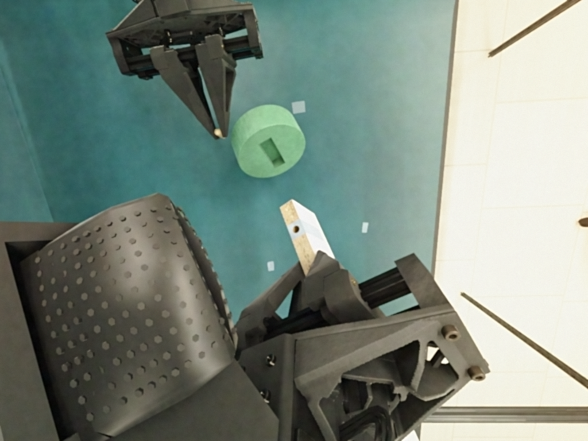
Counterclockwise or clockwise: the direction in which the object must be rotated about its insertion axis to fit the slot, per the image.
clockwise
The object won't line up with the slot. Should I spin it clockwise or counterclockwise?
Spin it 13.7° clockwise.
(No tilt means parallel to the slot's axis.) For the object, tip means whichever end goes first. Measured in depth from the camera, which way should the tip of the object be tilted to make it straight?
Toward the camera
